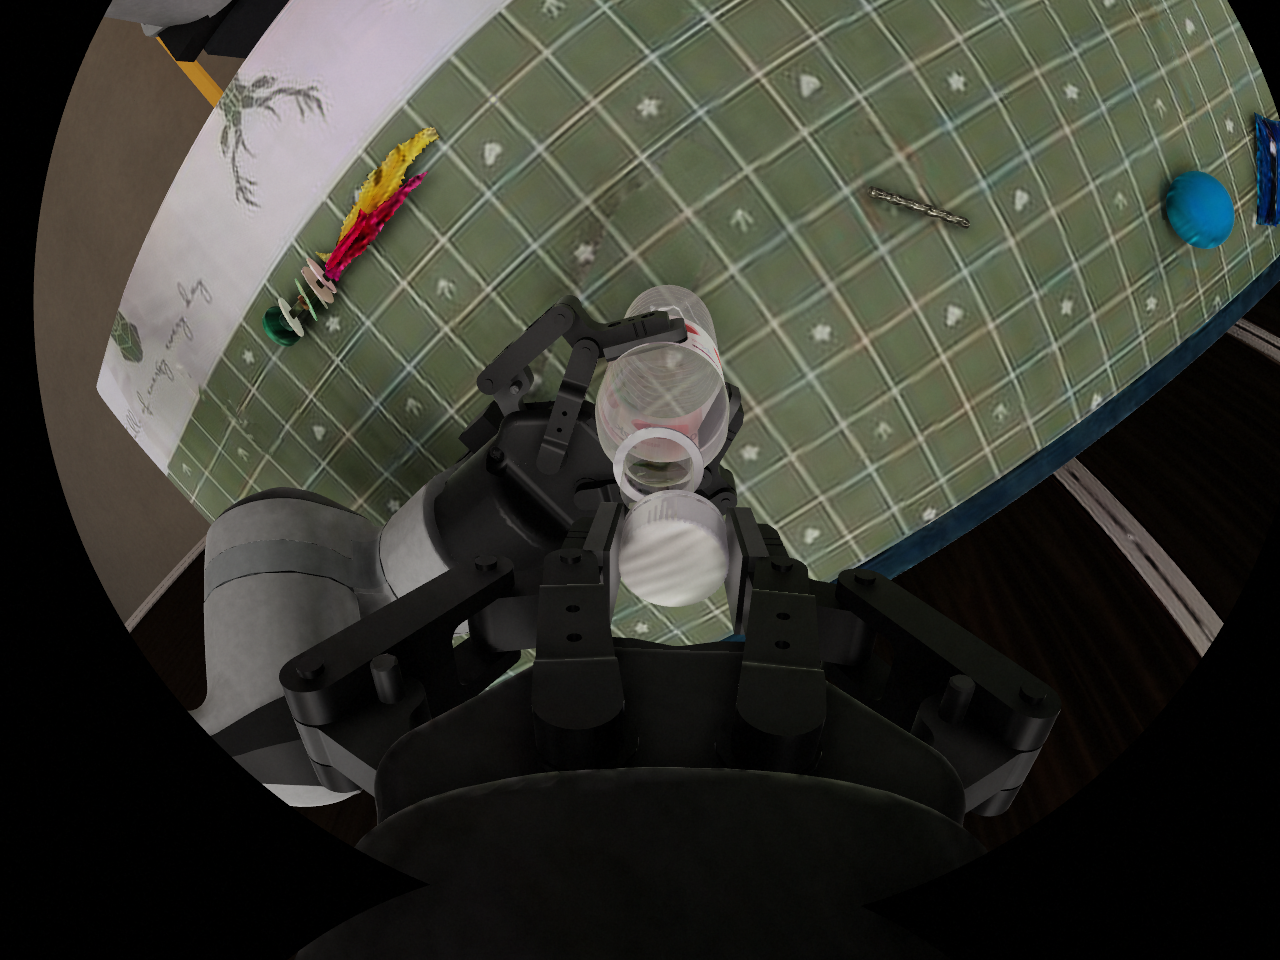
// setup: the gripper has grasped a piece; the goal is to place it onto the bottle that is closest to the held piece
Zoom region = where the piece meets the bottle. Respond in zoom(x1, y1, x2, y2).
zoom(530, 370, 820, 660)
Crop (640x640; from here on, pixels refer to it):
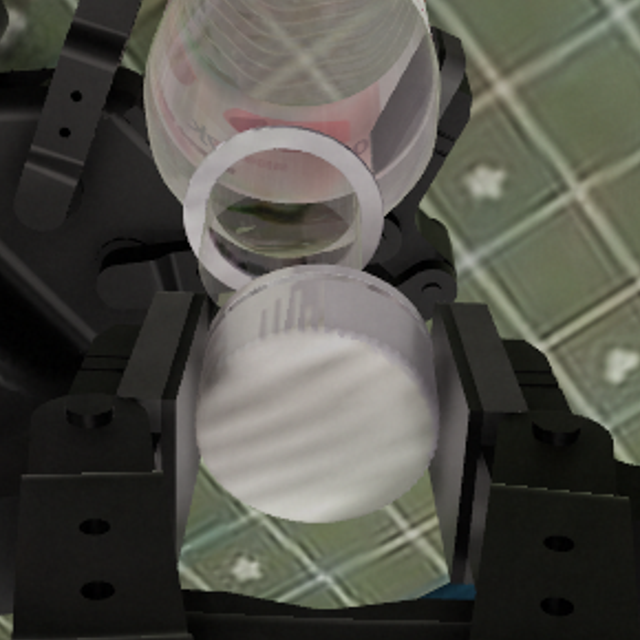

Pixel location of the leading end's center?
(318, 362)

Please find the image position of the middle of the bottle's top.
(283, 218)

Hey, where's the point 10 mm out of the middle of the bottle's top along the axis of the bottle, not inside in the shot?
(281, 249)

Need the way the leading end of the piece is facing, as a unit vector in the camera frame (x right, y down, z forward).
[0.07, -0.49, 0.87]

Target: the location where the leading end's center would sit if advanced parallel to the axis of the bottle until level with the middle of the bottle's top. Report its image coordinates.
(321, 210)

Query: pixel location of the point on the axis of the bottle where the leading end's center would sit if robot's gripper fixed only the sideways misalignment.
(272, 371)

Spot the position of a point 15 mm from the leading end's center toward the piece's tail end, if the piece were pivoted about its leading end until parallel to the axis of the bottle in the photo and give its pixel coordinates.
(317, 432)

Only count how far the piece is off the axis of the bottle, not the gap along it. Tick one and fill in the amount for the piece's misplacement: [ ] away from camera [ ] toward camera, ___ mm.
Toward camera, 1.8 mm

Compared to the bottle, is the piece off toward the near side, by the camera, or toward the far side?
Toward the near side, 1.8 mm.

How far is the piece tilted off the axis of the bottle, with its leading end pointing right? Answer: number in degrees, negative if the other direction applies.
0
